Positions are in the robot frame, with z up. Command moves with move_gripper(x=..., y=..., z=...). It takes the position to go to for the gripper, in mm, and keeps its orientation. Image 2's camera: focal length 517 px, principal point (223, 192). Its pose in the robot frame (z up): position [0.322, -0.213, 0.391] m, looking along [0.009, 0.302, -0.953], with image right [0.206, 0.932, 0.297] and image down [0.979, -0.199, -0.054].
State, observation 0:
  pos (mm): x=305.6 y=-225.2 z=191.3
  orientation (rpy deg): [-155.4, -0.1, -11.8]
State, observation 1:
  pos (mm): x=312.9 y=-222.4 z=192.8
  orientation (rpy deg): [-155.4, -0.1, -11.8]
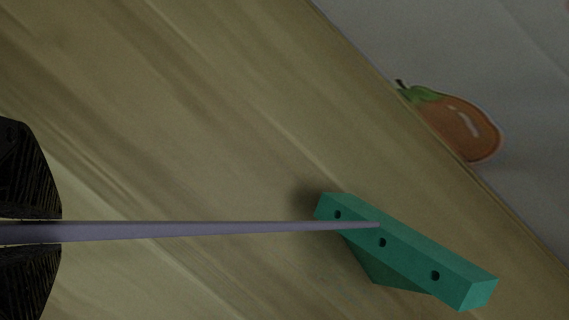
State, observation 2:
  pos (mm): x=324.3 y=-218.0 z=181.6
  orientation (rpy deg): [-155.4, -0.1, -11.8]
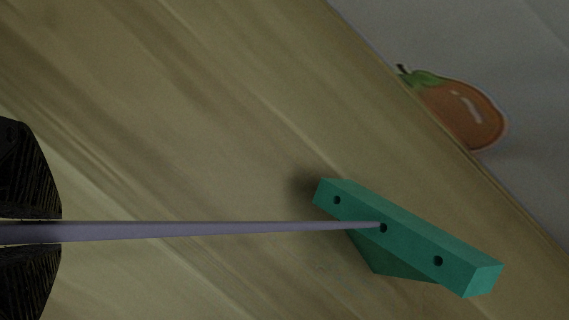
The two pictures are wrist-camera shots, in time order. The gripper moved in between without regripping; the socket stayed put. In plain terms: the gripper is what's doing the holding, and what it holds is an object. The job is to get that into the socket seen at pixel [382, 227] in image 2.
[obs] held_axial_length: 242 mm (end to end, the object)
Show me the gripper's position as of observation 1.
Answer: x=312.9 y=-222.4 z=192.8
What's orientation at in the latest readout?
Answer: [-155.4, -0.1, -11.8]
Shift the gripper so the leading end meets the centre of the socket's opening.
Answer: move_gripper(x=328.1, y=-212.2, z=177.1)
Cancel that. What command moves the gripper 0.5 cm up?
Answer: move_gripper(x=324.3, y=-218.0, z=186.6)
